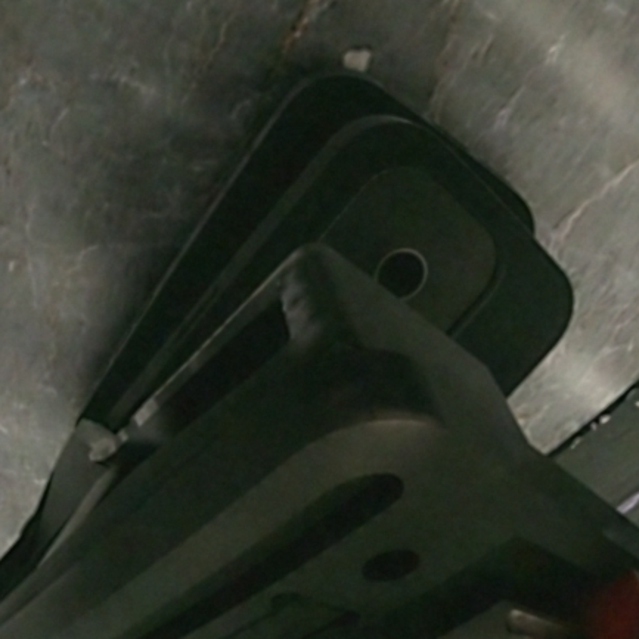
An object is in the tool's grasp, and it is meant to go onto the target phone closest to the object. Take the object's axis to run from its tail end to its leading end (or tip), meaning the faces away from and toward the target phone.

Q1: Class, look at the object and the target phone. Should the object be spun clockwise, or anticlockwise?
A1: anticlockwise

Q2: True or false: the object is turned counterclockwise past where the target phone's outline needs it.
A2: False

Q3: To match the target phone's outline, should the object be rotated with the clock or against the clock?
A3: against

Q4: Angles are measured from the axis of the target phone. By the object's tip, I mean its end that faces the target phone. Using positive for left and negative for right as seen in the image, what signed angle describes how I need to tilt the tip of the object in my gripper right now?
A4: -11°

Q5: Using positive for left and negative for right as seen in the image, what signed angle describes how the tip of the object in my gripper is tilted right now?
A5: 11°

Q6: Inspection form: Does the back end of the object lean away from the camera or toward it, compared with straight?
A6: The back end leans 8° toward the camera.

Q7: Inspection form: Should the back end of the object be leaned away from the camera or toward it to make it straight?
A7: The back end should be leaned 8° away from the camera.
